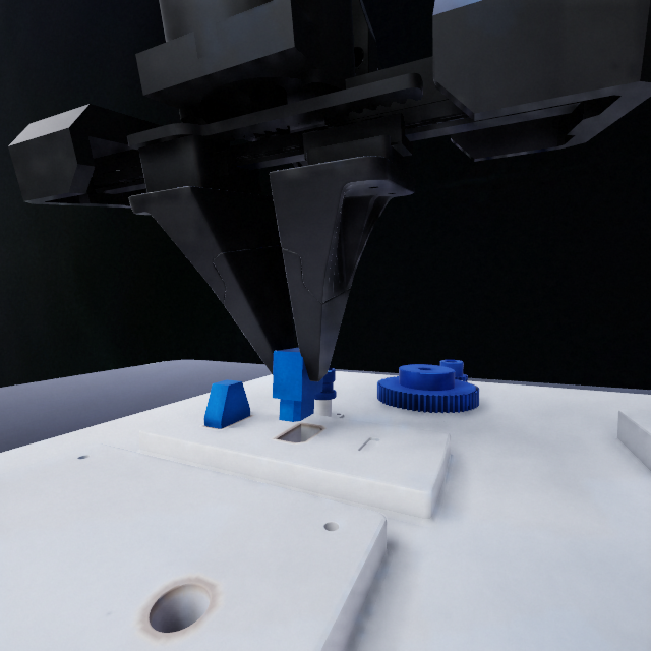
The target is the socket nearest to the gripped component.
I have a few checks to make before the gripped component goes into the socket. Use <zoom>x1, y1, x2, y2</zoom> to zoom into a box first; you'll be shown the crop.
<zoom>220, 340, 390, 510</zoom>
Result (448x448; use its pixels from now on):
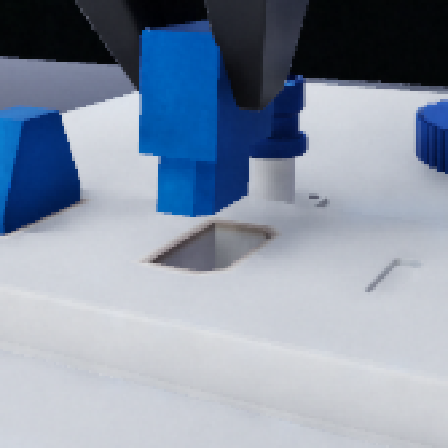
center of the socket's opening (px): (215, 245)
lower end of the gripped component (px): (207, 201)
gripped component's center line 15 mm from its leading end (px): (209, 100)
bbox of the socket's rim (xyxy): [154, 222, 268, 270]
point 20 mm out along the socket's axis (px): (214, 113)
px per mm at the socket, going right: 6.7
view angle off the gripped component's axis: 75 degrees
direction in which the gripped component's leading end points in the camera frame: [-0.03, 1.00, 0.01]
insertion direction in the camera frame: [0.00, 1.00, 0.04]
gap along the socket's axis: 7 mm
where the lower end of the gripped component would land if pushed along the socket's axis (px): (207, 251)

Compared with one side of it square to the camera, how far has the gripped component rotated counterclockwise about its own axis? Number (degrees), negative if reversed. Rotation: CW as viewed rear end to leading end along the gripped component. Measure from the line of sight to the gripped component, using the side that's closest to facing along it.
-26

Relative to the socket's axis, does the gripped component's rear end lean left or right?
right

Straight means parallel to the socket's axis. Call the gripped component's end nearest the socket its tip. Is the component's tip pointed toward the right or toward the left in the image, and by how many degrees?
Toward the left, 2°

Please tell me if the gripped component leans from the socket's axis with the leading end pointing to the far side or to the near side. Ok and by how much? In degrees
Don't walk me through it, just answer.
2 degrees to the near side

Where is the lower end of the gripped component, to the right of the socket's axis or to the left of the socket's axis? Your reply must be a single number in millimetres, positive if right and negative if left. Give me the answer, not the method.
-1

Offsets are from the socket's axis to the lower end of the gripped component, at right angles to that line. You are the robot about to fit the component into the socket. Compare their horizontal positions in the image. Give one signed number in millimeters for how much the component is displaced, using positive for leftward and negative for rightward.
+1 mm

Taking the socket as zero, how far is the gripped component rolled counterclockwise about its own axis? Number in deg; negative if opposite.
3
